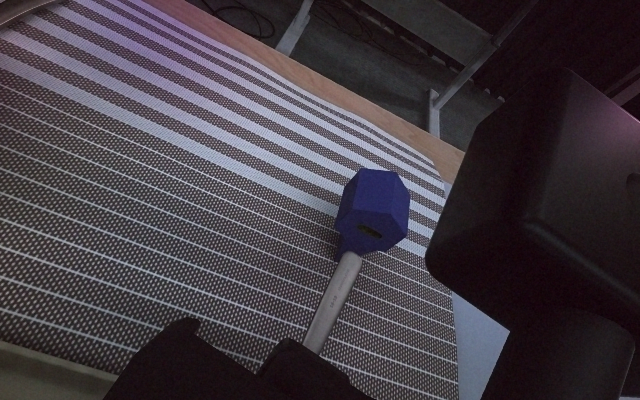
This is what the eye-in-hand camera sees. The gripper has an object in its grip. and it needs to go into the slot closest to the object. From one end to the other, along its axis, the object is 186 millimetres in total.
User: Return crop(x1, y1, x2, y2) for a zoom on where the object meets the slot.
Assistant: crop(280, 200, 430, 350)
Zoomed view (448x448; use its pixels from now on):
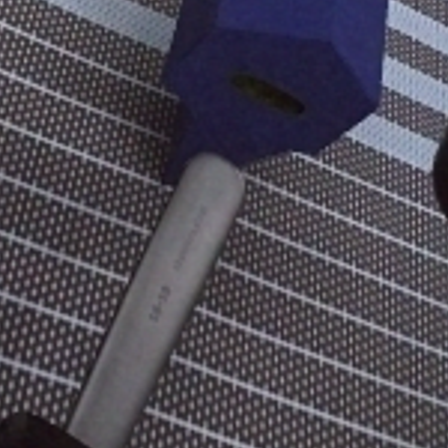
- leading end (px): (225, 159)
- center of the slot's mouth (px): (268, 94)
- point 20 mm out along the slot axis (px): (254, 176)
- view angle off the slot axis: 52 degrees
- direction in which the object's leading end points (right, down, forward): [0.42, -0.66, 0.62]
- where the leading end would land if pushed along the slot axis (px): (239, 87)
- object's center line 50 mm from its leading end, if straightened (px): (176, 414)

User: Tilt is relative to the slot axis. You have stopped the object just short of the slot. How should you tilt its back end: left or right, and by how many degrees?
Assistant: Right, 12°

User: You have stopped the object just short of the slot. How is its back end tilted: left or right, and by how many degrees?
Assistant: Left, 12°
